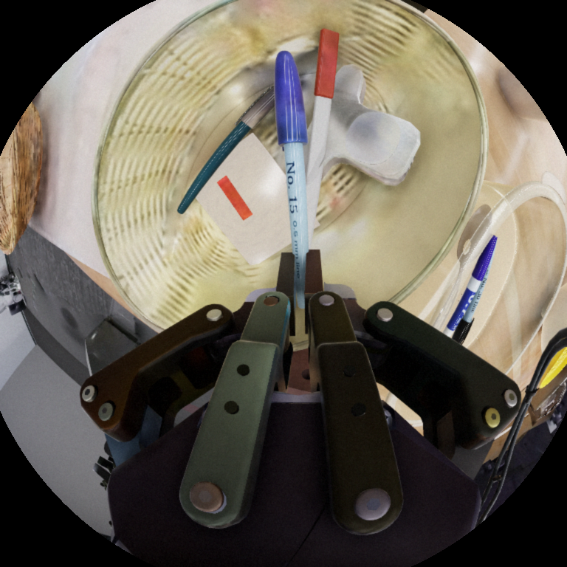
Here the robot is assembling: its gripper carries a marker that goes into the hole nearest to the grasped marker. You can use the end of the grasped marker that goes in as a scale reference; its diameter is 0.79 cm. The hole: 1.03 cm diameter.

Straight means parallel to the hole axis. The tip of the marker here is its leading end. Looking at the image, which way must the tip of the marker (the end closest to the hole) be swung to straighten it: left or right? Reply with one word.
left
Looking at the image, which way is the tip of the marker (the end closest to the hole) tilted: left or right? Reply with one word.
right
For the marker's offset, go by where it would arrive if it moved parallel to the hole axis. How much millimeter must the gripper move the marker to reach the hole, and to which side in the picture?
7.9 mm to the right
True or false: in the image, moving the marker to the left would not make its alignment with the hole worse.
False
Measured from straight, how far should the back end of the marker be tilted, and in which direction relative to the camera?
3°, toward the camera
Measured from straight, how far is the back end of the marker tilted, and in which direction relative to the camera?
3°, away from the camera
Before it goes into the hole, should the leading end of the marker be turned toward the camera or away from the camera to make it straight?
away
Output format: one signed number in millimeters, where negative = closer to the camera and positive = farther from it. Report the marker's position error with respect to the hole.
-2.7
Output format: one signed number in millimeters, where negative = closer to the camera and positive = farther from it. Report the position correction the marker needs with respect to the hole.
2.7
